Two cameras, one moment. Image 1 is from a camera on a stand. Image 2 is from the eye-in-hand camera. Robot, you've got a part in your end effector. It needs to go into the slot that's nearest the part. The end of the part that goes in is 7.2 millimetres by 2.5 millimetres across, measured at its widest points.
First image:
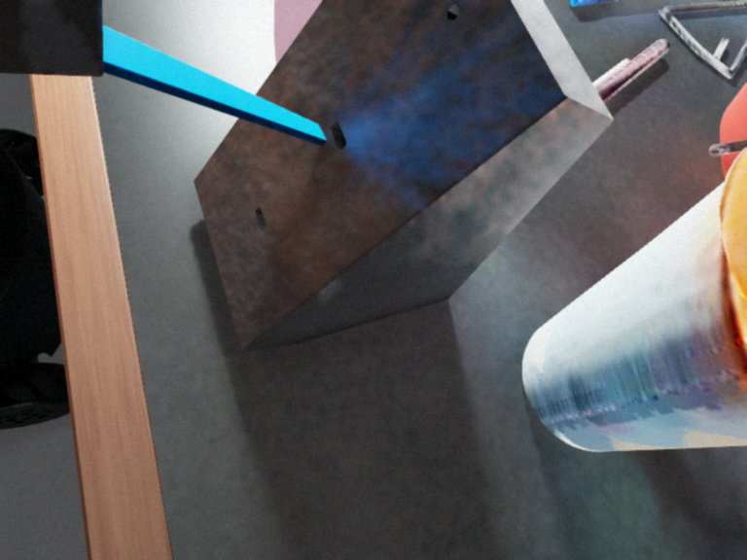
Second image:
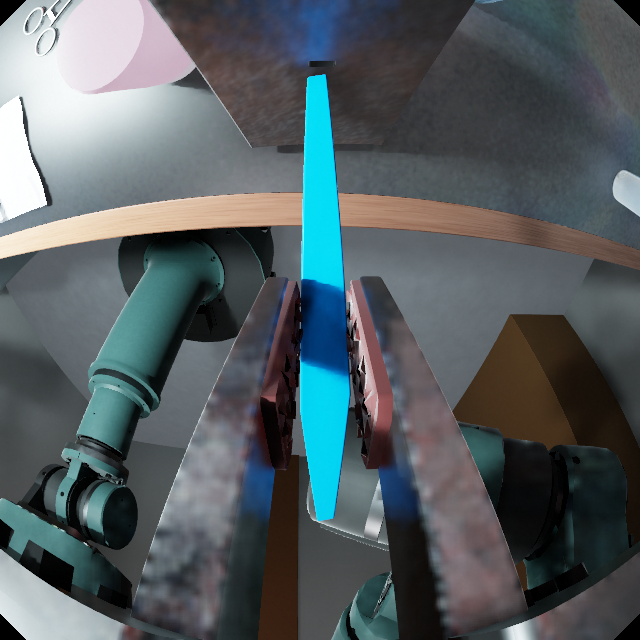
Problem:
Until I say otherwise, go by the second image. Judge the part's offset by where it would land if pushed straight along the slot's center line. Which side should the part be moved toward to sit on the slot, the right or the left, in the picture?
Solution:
right

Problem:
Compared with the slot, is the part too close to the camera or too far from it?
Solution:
Too far

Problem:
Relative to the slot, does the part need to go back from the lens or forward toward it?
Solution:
Forward toward the lens, 3 mm.

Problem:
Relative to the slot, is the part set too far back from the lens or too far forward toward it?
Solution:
Too far back from the lens, 3 mm.

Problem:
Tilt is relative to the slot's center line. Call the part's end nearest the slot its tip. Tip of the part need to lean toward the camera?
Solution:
Yes

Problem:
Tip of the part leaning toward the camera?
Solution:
No

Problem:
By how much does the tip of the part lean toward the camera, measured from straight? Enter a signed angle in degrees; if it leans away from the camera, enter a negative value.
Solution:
-10°
